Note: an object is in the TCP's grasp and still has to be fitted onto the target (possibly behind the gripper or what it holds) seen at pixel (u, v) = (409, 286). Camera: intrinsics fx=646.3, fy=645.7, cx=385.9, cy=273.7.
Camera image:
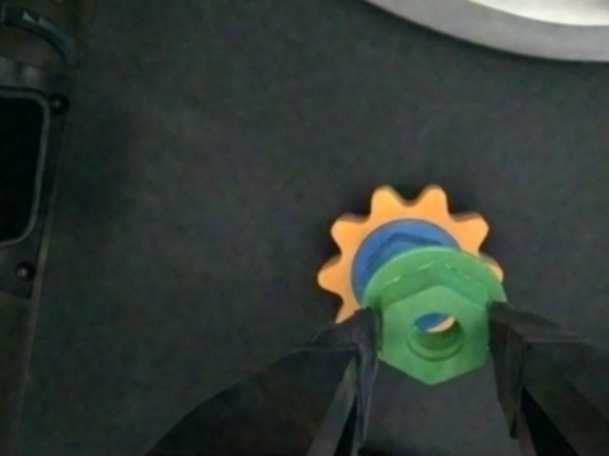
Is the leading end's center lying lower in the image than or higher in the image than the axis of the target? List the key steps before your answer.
Leading end at [433, 308], target at [409, 286]
Gap along the axis ≈ 23.9 mm
Pushed straight on, it lands at [429, 283]
Its miss has a component of 2.7 px toward the top of the picture
Scale that way ≈ 3.52 px/mm
Offset = 2.7 / 3.52 = 0.8 mm
Answer: Higher
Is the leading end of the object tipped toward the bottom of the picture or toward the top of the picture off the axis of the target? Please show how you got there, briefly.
Leading end at [433, 308]
10 mm back along its center line: [435, 332]
If it were straight, that would be at [435, 321]
The difference has a component of 11.5 px toward the bottom of the picture
At about 4.24 px/mm, that's 11.5 / 4.24 = 2.7 mm
Its tail end leans asin(2.7 / 10) = 16° that way, so its leading end points toward the top of the picture
Answer: Up
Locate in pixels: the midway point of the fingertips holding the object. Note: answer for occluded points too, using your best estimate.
[430, 314]
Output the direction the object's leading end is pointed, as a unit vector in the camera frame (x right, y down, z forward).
[0.03, -0.49, 0.87]
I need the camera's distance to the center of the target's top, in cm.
17.8 cm
